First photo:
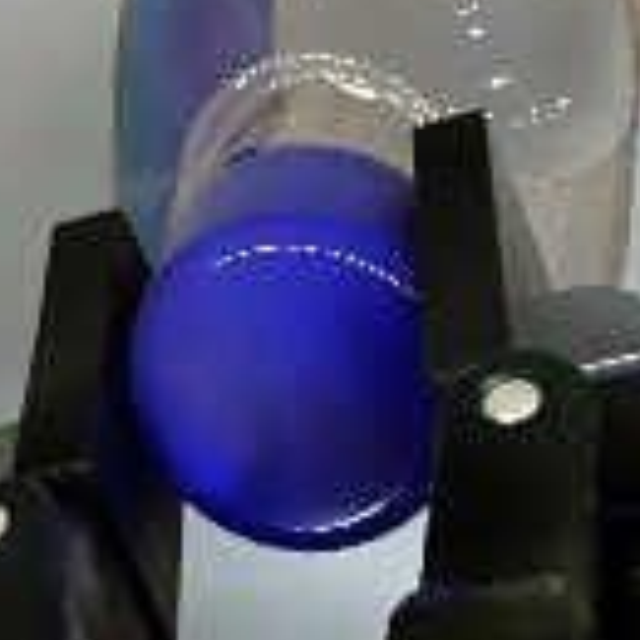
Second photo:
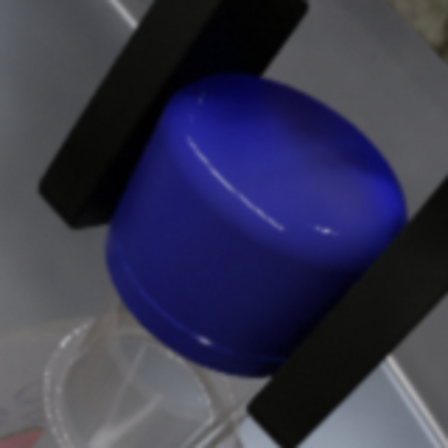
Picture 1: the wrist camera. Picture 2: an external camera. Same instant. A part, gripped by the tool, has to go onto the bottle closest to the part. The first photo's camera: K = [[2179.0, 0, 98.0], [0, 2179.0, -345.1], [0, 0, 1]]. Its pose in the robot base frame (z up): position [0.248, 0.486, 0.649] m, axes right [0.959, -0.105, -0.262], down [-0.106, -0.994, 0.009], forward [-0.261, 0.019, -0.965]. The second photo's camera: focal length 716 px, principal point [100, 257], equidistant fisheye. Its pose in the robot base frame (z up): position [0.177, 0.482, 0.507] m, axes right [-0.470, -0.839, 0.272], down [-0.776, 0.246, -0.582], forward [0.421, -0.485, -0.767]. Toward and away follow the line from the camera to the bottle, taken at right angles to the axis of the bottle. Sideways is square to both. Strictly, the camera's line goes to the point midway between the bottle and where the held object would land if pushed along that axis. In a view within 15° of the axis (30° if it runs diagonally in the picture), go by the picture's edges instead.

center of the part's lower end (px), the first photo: [317, 301]
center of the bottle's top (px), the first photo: [288, 250]
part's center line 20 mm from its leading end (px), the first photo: [297, 386]
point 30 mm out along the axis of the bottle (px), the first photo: [227, 344]
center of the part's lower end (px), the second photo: [220, 275]
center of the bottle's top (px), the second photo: [195, 333]
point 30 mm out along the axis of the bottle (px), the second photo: [306, 182]
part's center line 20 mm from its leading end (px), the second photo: [294, 159]
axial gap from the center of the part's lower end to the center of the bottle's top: 7 mm
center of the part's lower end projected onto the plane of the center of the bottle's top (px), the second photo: [200, 304]
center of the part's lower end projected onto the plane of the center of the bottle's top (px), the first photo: [328, 281]
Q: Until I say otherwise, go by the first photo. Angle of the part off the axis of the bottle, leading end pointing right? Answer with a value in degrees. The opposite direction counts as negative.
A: -6
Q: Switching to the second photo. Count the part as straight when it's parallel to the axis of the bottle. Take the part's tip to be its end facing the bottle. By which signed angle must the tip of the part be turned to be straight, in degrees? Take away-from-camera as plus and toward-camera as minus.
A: +6°
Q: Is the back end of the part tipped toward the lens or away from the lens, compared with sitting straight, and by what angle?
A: Away from the lens, 6°
